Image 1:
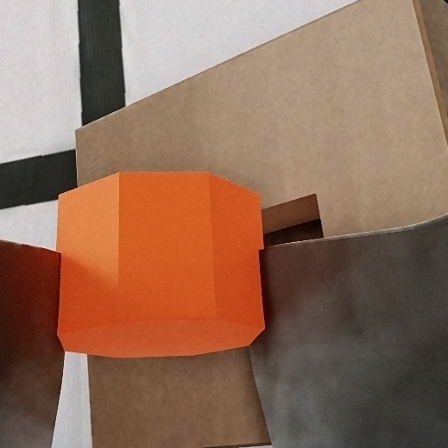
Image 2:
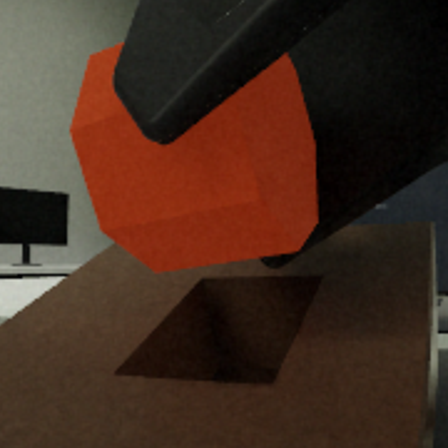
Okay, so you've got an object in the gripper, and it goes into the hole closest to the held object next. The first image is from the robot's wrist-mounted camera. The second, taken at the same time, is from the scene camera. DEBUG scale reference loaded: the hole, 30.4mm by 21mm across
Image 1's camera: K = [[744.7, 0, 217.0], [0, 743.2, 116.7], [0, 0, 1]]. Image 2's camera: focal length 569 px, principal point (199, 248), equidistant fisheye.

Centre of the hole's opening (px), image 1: (252, 273)
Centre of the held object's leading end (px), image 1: (220, 286)
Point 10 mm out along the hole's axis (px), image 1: (216, 270)
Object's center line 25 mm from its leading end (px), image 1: (109, 258)
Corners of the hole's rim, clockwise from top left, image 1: (181, 233), (316, 193), (338, 321), (193, 348)
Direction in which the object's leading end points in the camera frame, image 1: [0.61, 0.32, 0.72]
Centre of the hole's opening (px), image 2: (229, 320)
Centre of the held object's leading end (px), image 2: (239, 246)
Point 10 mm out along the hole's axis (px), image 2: (217, 253)
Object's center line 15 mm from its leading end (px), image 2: (208, 137)
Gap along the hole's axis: 10.5 mm
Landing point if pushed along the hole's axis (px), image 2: (251, 317)
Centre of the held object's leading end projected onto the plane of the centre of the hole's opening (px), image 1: (258, 289)
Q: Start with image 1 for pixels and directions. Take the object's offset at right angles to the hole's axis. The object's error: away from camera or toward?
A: Toward the camera.
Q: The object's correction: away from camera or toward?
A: Away from the camera.
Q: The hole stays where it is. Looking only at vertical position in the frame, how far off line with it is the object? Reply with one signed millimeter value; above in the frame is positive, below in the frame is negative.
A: -2.6 mm
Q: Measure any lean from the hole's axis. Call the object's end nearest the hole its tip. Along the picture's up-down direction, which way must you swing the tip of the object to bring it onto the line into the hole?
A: Upward
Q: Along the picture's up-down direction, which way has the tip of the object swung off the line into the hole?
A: Downward
